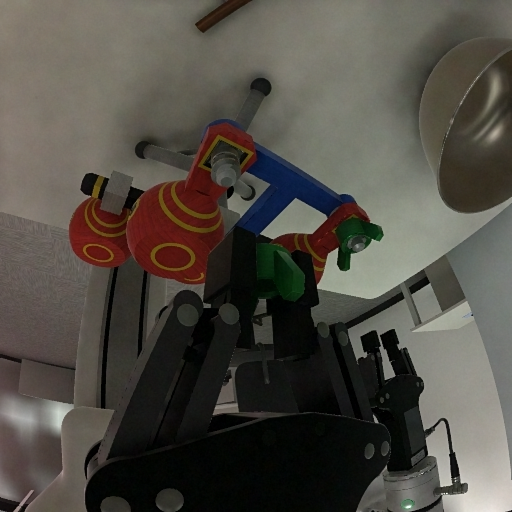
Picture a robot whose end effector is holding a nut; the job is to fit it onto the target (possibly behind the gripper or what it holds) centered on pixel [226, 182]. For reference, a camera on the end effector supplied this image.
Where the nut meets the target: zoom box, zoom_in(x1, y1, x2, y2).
zoom_in(160, 120, 390, 350)
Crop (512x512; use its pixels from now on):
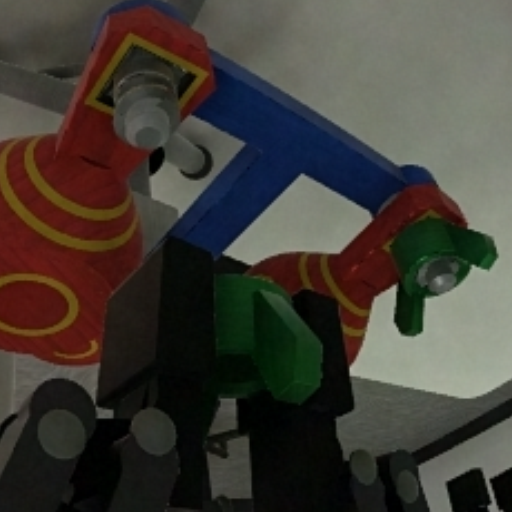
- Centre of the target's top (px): (148, 138)
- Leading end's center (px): (230, 305)
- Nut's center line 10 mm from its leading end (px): (232, 369)
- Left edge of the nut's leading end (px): (168, 307)
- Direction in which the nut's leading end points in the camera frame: [-0.01, -0.87, 0.50]
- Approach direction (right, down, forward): [-0.12, -0.82, 0.56]
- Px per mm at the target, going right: 6.4
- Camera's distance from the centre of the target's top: 9.3 cm
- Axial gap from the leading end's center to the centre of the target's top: 24.5 mm
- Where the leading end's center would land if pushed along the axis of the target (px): (210, 188)
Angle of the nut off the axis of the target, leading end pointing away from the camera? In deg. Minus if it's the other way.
-4
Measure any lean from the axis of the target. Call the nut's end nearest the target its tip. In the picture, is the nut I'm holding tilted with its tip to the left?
No
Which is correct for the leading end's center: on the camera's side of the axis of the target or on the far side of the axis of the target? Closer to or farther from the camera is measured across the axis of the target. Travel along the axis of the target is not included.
Far side
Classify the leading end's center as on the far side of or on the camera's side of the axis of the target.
Far side
